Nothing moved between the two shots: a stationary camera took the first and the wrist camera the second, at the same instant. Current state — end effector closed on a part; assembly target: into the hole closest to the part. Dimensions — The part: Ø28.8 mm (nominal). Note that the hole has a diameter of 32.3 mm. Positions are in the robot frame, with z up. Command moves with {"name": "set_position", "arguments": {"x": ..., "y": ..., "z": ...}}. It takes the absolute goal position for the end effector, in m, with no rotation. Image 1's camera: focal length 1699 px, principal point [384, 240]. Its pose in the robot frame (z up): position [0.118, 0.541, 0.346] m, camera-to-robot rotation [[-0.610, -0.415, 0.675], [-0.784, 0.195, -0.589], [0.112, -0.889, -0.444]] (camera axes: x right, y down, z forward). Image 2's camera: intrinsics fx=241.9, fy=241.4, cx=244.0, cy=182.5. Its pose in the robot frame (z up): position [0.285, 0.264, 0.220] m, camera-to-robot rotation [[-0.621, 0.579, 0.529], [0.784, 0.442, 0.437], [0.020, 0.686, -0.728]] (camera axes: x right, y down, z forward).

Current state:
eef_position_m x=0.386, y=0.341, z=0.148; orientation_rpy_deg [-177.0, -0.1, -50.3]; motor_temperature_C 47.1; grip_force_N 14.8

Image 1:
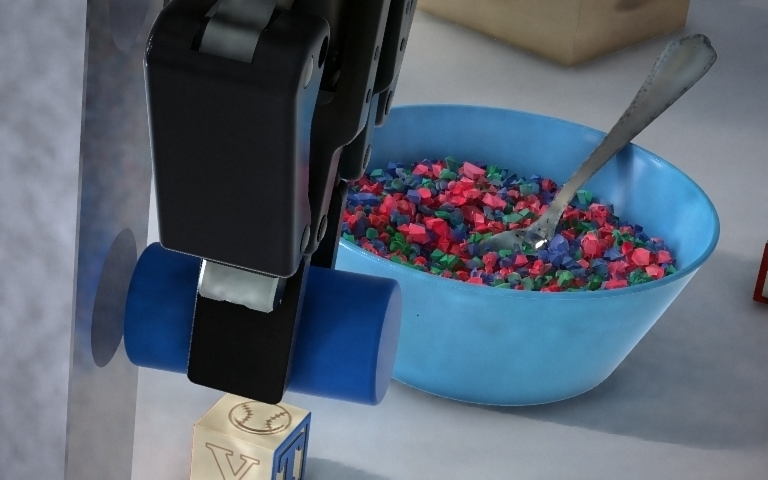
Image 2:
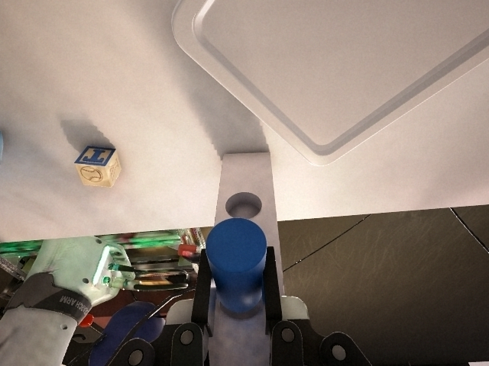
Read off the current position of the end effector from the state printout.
x=0.386, y=0.341, z=0.148
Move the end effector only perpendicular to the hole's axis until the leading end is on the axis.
{"name": "set_position", "arguments": {"x": 0.386, "y": 0.341, "z": 0.148}}
